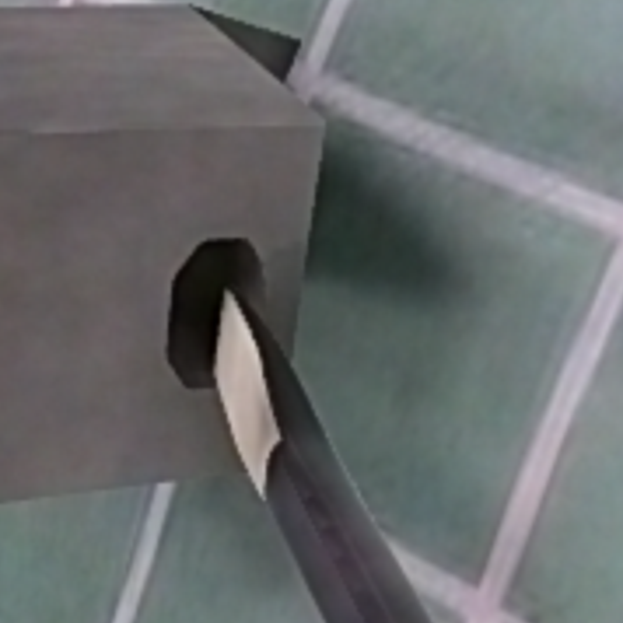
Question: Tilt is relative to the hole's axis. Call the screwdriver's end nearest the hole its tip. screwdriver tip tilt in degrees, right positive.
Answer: 5
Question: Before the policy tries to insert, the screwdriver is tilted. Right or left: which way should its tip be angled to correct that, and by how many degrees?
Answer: Left, 5 degrees
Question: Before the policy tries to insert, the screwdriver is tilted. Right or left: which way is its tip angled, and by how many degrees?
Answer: Right, 5 degrees
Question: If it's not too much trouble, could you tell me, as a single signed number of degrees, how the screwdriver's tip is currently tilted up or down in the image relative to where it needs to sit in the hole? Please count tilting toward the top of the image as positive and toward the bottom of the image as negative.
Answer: -3°
